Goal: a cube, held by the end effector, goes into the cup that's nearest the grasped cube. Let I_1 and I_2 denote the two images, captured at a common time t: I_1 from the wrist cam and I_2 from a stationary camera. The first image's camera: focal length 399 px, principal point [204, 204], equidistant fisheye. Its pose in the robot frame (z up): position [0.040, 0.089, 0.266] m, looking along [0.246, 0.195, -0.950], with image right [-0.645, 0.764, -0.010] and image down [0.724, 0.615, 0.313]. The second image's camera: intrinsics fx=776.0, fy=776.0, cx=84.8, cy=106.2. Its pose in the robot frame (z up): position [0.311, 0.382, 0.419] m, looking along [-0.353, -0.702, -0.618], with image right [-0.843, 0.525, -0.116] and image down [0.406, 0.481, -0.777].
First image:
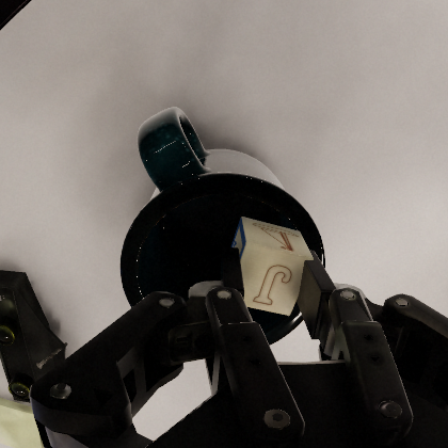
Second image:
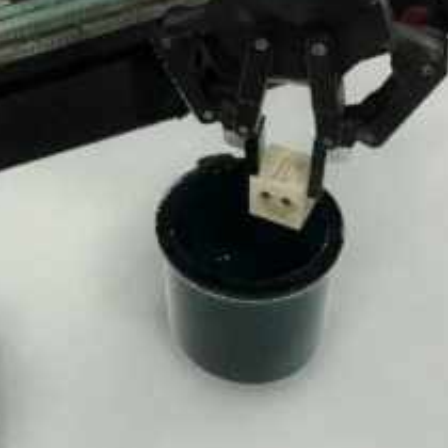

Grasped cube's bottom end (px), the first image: [261, 250]
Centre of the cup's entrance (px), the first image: [223, 277]
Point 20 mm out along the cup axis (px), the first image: [224, 298]
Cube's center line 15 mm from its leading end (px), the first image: [265, 265]
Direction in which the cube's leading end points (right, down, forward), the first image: [0.02, -0.32, 0.95]
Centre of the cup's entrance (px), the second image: [247, 219]
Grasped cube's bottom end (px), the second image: [283, 204]
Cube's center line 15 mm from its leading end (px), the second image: [284, 185]
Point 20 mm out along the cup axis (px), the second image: [248, 193]
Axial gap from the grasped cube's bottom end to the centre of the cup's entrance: 0.6 mm
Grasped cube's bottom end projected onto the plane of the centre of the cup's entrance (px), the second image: [283, 205]
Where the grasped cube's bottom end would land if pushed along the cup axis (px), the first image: [261, 250]
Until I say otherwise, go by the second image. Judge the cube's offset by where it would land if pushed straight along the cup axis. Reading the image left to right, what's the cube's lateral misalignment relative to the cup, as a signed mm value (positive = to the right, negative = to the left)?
+19.3 mm
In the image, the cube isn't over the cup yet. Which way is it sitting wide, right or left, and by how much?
Right, 19.3 mm
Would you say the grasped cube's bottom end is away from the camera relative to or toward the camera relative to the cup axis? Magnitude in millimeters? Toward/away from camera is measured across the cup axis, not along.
Away, 12.5 mm
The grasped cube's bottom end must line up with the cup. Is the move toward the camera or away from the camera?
Toward
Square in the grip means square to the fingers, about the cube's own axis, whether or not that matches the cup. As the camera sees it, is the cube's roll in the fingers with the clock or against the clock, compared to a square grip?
with the clock
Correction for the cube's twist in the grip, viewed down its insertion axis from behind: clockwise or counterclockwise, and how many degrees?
Counterclockwise 13°
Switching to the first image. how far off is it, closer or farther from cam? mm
closer, 11.0 mm
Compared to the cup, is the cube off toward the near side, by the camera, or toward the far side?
Toward the near side, 11.0 mm.
